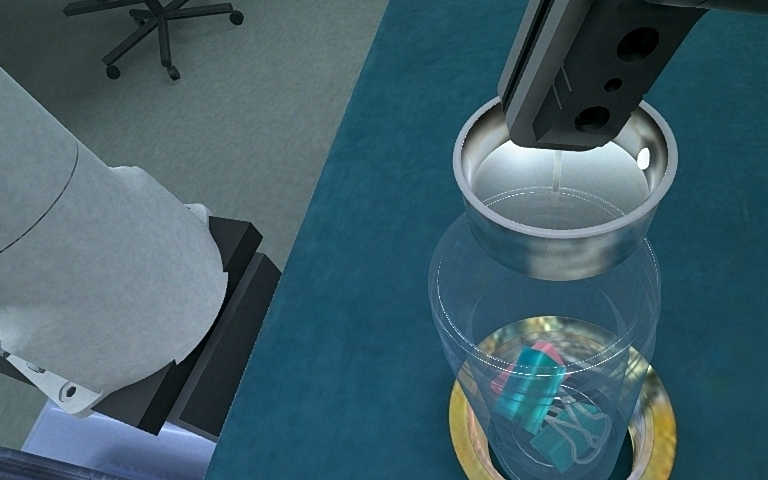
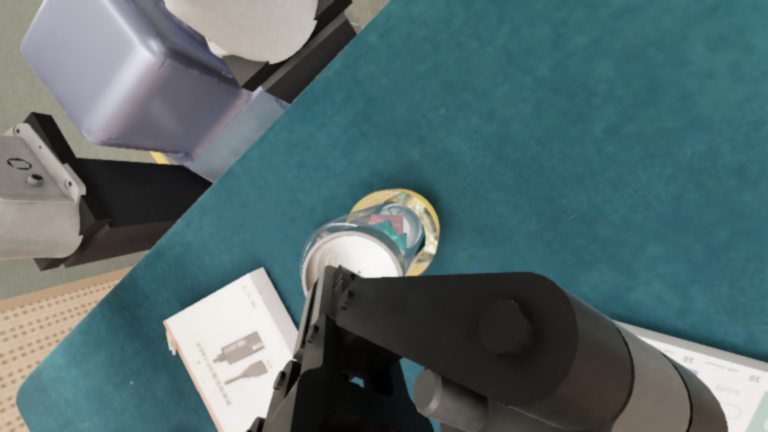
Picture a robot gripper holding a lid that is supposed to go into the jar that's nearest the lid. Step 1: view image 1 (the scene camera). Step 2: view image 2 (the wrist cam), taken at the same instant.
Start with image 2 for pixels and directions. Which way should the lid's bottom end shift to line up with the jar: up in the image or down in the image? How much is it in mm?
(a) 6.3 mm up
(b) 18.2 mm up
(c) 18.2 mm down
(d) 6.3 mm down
d
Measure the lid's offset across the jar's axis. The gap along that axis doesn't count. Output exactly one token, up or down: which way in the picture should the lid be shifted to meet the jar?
down
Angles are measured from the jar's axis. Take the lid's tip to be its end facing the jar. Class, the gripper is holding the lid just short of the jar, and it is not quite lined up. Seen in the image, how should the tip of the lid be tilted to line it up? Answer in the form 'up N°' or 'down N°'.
down 2°
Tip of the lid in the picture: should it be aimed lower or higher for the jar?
lower
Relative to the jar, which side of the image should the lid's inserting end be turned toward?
Right
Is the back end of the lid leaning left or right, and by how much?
Right, 3°
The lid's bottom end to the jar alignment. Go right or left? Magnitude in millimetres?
Left, 14.2 mm
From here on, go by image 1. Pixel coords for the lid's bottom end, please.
(554, 205)
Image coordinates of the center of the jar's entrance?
(536, 270)
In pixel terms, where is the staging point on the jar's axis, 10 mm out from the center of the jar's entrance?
(534, 251)
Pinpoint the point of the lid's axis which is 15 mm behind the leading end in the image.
(557, 168)
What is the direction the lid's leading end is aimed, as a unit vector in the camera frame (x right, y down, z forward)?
[0.22, 0.56, 0.80]
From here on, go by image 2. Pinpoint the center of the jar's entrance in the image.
(345, 271)
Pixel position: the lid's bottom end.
(362, 268)
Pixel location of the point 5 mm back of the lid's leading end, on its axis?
(360, 271)
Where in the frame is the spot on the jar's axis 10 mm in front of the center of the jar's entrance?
(338, 277)
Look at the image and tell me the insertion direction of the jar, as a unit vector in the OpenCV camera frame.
[0.23, -0.11, 0.97]
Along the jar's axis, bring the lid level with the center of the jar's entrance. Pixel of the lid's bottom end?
(367, 263)
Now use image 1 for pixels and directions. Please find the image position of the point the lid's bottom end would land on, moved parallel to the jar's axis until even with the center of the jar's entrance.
(555, 226)
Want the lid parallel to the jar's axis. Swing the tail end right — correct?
No
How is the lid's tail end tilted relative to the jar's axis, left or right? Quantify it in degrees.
Right, 4 deg
